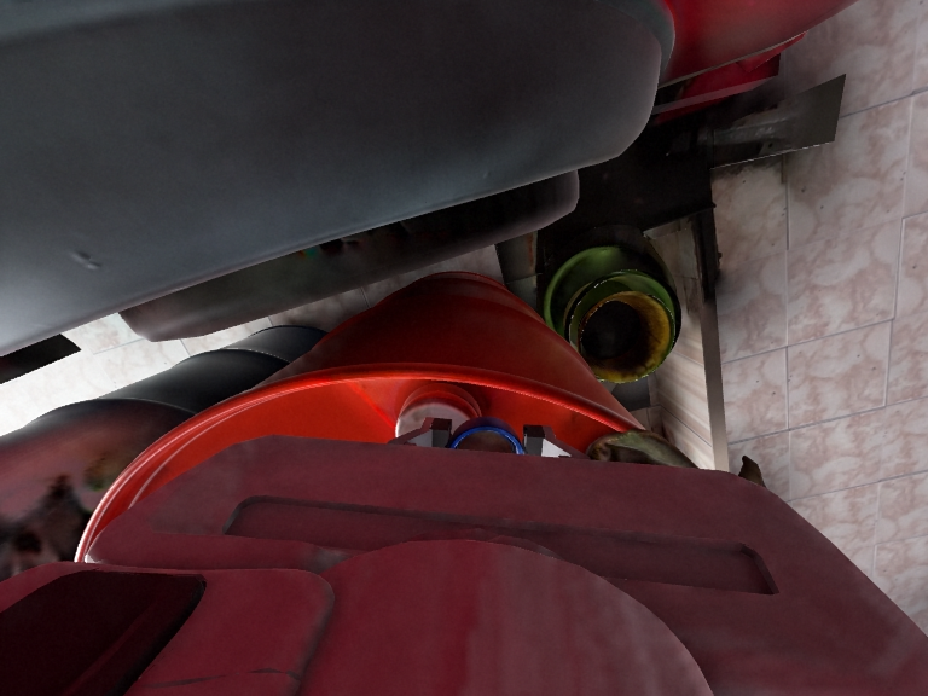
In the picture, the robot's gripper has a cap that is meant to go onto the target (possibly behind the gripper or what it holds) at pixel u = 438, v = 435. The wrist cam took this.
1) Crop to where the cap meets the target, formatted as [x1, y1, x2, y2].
[330, 320, 630, 620]
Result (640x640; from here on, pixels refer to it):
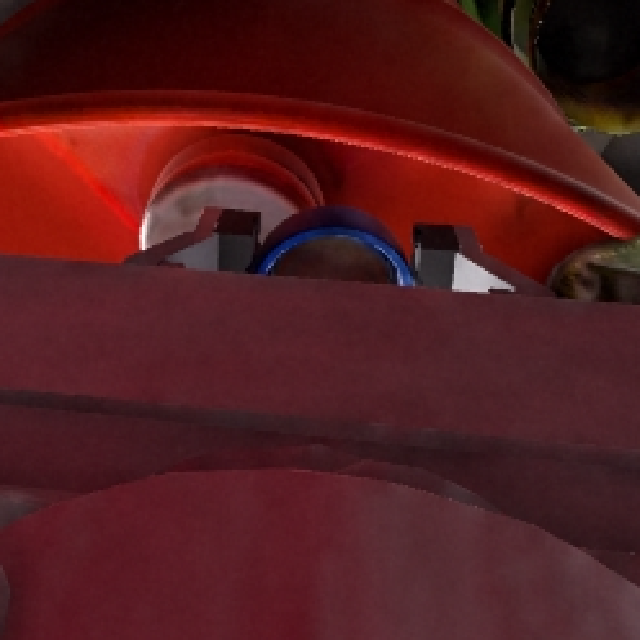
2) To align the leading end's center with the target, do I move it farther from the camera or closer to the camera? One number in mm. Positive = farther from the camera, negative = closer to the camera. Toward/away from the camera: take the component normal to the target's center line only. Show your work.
Leading end at (330, 271), target at (231, 246)
Gap along the axis ≈ 20.1 mm
Pushed straight on, it lands at (327, 230)
Its miss has a component of 20.0 px closer to the camera
Scale that way ≈ 3.01 px/mm
Offset = 20.0 / 3.01 = 6.6 mm
Answer: 6.6
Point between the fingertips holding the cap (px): (335, 239)
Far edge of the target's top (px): (229, 323)
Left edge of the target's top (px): (140, 242)
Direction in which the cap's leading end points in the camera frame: [0.01, -0.30, 0.96]
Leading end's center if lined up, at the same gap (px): (224, 288)
